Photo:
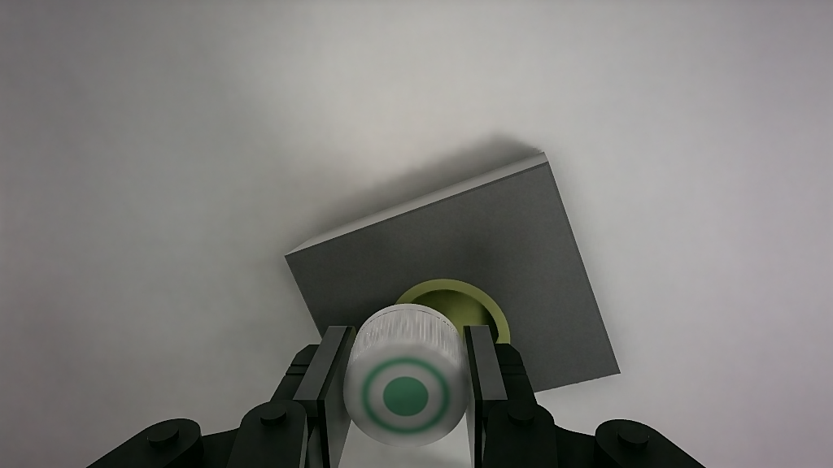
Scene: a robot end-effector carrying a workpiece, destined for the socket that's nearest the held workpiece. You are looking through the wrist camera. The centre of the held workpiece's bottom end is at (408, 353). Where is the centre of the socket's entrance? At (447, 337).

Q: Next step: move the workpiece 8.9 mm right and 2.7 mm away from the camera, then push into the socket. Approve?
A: Not yet. Swing the workpiece's tail end 10° left, pivoting on its leading end. Then make that move, and slide it straight in.
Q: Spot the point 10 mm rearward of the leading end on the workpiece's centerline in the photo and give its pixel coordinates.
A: (407, 374)
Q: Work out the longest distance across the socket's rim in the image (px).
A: 103 px
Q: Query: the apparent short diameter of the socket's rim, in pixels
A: 92 px
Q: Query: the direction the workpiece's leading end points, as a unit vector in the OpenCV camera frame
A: [0.02, -0.29, 0.96]
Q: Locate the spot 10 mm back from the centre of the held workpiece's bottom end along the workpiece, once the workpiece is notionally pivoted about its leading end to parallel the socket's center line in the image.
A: (399, 372)
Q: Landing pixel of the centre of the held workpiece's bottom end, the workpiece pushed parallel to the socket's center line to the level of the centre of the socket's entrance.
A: (423, 320)
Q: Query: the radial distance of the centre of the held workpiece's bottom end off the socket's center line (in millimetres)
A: 9.3 mm
